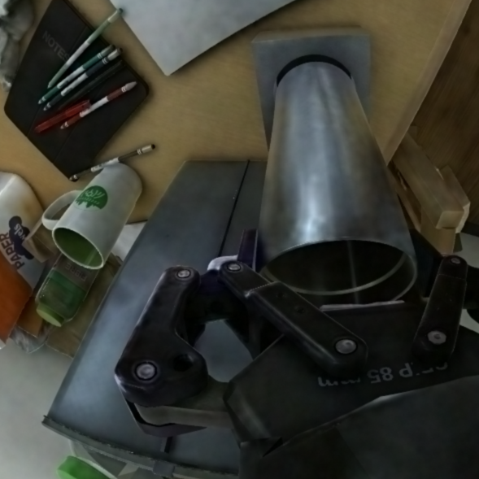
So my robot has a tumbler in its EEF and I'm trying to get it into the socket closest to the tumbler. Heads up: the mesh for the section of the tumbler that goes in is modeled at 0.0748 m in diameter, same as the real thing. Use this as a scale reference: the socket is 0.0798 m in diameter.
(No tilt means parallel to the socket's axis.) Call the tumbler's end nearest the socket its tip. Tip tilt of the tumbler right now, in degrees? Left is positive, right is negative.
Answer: +2°
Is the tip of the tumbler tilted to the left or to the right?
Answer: The tip is tilted to the left.
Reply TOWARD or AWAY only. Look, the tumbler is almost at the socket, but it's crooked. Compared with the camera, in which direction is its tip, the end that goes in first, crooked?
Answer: TOWARD
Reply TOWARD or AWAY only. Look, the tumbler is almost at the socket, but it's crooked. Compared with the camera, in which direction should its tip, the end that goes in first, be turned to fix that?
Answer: AWAY
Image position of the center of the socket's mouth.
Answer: (314, 94)
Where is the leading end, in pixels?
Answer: (315, 98)
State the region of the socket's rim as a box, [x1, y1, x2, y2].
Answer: [273, 54, 356, 130]
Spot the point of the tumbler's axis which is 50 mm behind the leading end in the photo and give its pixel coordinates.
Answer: (319, 126)
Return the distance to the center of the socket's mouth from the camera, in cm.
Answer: 30.1 cm
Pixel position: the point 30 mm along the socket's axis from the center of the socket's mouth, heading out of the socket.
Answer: (315, 106)
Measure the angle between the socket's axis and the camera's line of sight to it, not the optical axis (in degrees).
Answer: 21 deg
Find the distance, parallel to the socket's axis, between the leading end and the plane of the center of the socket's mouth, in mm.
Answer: Hard to tell from this far: about 0 to 19 mm. A closer look would help.
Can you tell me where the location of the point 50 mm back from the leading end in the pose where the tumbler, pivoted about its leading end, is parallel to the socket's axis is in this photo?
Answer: (317, 121)
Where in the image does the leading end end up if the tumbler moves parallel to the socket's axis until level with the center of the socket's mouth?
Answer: (315, 94)
